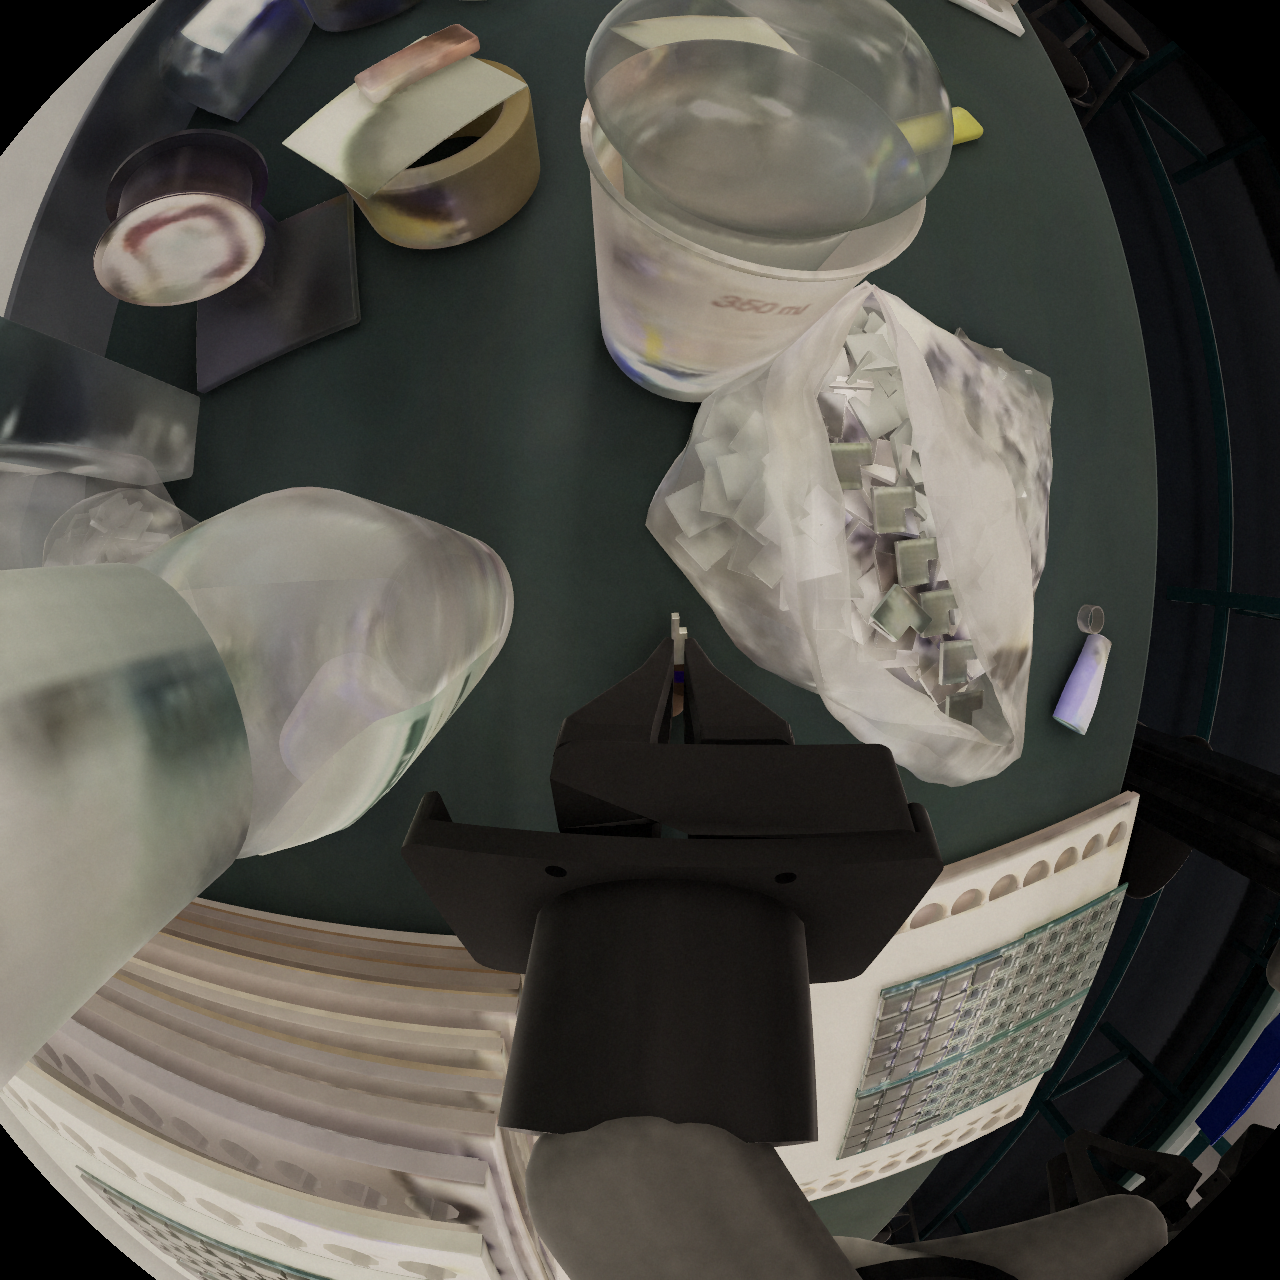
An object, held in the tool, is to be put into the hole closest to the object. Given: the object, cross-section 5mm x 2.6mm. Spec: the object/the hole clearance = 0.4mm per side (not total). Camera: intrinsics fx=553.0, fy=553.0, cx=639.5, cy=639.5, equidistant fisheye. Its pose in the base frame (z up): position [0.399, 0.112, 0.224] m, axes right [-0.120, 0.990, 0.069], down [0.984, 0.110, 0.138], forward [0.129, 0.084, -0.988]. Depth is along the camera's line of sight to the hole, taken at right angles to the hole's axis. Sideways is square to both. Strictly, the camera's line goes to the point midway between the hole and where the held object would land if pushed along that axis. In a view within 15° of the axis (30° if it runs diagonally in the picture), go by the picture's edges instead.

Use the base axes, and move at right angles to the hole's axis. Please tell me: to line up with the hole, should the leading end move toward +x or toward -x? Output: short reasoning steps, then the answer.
Move to the right ≈ 4.0 mm, along [0.38, 0.90, 0.22]
Move further from the camera ≈ -1.2 mm, along [-0.79, 0.44, -0.42]
x: 4.0 × 0.38 + -1.2 × -0.79 = 2.5 mm
So: +x

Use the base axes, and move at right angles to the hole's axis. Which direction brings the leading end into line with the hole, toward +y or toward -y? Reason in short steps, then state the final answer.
Move to the right ≈ 4.0 mm, along [0.38, 0.90, 0.22]
Move further from the camera ≈ -1.2 mm, along [-0.79, 0.44, -0.42]
y: 4.0 × 0.9 + -1.2 × 0.44 = 3.1 mm
So: +y

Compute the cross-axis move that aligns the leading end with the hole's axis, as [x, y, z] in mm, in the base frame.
[2.5, 3.1, 1.4]

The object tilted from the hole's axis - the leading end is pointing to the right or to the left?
right

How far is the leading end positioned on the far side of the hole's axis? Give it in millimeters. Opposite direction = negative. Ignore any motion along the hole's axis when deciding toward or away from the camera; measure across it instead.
1.2

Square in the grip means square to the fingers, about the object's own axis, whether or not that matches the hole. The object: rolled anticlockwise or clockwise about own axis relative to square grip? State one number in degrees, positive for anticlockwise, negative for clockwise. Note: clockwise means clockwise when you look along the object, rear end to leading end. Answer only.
6

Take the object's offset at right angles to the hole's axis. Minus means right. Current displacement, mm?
4.0 mm

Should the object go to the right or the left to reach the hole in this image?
The right

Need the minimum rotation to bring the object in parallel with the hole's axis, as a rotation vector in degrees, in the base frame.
[-9, 28, -4]

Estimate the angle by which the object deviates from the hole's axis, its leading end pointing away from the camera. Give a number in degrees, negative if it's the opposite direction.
-22

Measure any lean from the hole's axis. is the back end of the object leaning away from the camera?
yes
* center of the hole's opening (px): (683, 677)
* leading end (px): (679, 662)
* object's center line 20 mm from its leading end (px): (679, 616)
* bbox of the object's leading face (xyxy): [671, 659, 686, 665]
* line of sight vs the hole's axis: 19°
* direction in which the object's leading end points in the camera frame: [0.04, 0.75, 0.66]
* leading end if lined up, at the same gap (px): (687, 671)
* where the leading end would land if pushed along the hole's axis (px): (675, 668)
